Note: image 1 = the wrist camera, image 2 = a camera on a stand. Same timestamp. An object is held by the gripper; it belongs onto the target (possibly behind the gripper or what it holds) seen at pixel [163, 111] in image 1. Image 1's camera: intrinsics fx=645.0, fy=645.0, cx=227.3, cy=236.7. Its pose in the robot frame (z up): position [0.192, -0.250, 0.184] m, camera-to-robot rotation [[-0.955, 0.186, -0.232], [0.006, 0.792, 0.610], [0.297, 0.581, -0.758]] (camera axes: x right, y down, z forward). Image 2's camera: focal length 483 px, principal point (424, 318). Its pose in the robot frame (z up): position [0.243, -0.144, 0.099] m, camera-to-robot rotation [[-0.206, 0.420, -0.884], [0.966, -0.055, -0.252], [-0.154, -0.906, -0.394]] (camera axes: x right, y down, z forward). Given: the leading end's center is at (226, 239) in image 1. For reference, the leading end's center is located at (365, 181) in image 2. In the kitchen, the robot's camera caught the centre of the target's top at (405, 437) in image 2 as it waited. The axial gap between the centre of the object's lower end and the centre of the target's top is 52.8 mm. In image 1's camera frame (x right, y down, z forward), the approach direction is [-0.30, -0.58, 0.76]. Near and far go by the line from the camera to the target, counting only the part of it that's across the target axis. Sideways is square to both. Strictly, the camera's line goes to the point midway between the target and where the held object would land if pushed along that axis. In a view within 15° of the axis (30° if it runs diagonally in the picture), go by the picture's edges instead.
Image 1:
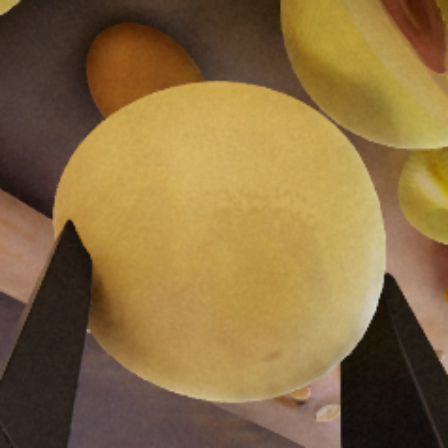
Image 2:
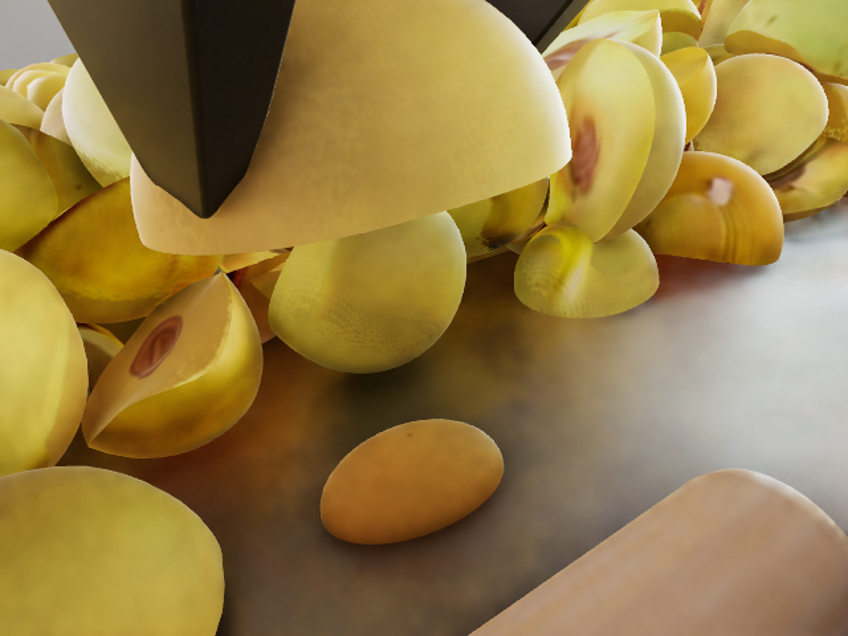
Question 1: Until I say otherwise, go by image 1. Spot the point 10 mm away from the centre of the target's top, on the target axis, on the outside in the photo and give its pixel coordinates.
(172, 129)
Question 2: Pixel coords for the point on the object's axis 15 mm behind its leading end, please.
(245, 290)
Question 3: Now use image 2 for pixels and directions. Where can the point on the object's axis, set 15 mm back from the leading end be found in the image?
(343, 84)
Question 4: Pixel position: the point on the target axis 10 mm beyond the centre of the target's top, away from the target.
(396, 397)
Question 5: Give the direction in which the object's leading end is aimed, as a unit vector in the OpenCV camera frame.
[0.17, 0.87, 0.46]
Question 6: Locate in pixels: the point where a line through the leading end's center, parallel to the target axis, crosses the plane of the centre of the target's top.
(416, 435)
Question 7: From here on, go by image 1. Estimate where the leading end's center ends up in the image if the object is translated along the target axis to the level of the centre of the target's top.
(165, 119)
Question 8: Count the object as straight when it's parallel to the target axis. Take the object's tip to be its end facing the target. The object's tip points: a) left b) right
b
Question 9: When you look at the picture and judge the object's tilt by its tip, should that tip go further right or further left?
The tip should go further left.
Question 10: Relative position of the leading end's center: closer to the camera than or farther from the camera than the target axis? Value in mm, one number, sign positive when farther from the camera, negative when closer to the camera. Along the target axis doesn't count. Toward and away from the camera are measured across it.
+2.3
